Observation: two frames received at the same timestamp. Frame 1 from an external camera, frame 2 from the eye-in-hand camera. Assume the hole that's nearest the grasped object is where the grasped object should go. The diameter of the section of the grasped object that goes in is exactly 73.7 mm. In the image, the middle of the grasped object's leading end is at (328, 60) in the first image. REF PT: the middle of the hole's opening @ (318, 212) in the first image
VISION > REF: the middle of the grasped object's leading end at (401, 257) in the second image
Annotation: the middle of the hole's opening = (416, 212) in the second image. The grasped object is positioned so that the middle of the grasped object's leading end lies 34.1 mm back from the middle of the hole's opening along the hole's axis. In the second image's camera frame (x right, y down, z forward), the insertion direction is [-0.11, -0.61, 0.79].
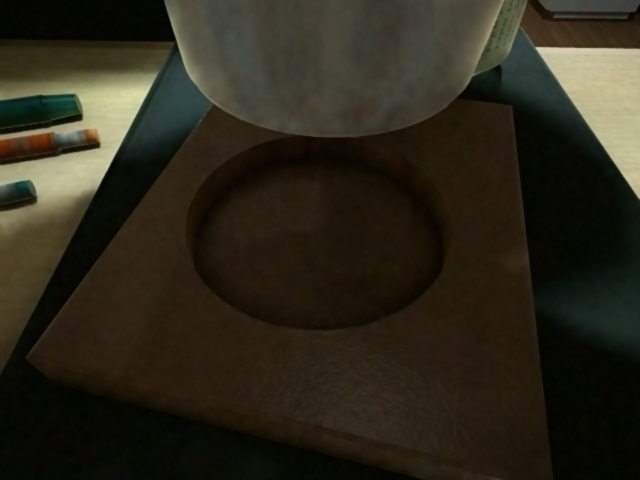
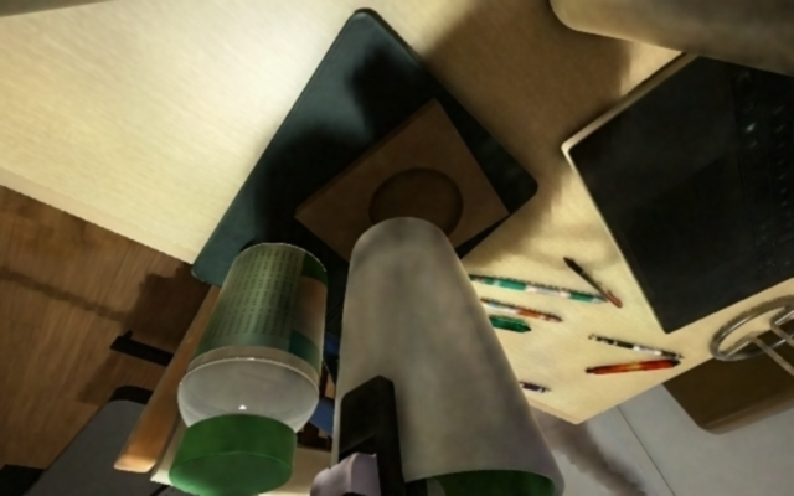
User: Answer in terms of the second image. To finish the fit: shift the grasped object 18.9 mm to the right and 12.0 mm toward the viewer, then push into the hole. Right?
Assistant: Yes. It's already straight, so go ahead.
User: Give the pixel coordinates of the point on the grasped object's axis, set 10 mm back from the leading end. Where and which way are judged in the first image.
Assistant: (329, 20)
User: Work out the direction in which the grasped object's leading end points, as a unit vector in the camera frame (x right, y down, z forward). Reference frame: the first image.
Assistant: [-0.03, 0.65, 0.76]
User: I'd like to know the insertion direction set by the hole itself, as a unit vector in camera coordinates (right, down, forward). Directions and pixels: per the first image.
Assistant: [-0.01, 0.65, 0.76]
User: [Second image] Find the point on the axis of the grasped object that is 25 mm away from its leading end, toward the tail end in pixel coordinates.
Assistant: (405, 280)
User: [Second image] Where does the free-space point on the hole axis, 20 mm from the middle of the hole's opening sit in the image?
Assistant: (420, 226)
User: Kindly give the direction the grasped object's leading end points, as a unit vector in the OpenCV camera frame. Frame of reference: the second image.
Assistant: [-0.10, -0.60, 0.80]
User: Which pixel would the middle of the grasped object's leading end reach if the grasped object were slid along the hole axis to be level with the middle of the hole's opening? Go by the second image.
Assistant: (396, 230)
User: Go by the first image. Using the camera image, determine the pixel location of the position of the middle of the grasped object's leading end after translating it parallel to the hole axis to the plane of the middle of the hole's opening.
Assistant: (325, 163)
